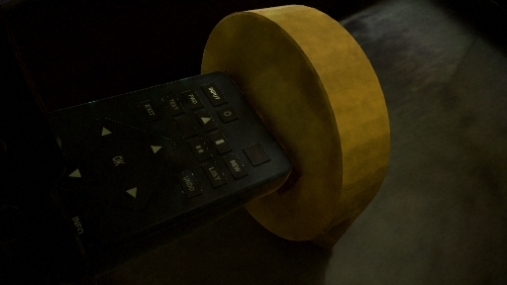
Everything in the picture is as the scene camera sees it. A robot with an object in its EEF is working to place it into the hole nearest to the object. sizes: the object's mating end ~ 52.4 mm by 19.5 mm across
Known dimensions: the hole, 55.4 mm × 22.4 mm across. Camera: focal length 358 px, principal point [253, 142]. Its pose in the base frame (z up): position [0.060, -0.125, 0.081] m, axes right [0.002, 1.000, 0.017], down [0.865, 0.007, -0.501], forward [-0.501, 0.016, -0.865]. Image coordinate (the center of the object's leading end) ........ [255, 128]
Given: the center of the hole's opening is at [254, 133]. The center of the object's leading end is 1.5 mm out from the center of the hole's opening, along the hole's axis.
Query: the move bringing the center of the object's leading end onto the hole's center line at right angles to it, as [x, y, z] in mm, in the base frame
[-0.1, -1.5, -4.4]
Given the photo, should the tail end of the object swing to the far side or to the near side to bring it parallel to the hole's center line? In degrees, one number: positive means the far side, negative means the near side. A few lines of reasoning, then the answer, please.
Leading end at [255, 128]
50 mm back along its center line: [127, 173]
If it were straight, that would be at [128, 171]
The difference has a component of 1.5 px to the far side
At about 0.57 px/mm, that's 1.5 / 0.57 = 2.6 mm
Its tail end leans asin(2.6 / 50) = 3° that way, so its leading end points to the near side
=> -3
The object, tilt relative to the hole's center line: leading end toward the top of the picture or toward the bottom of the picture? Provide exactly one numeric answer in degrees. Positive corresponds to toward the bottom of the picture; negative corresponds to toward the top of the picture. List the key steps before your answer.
Leading end at [255, 128]
50 mm back along its center line: [127, 173]
If it were straight, that would be at [128, 171]
The difference has a component of 1.1 px toward the bottom of the picture
At about 3.09 px/mm, that's 1.1 / 3.09 = 0.4 mm
Its tail end leans asin(0.4 / 50) = 0° that way
=> 0
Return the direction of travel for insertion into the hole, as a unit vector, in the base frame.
[-0.50, 0.82, -0.27]
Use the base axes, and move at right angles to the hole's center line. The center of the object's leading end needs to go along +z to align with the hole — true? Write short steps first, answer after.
Move toward the bottom of the picture ≈ 1.6 mm, along [0.80, 0.33, -0.49]
Move to the far side ≈ 4.4 mm, along [-0.32, -0.46, -0.83]
z: 1.6 × -0.49 + 4.4 × -0.83 = -4.4 mm
=> no
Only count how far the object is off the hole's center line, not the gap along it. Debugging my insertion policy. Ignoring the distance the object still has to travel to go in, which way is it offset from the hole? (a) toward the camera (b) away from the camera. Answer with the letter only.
a
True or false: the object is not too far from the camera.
True
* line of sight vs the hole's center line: 60 degrees
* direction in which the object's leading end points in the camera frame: [0.84, -0.31, 0.45]
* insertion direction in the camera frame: [0.82, -0.29, 0.50]
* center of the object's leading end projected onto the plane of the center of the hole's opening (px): [258, 127]
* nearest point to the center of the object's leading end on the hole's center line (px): [251, 134]
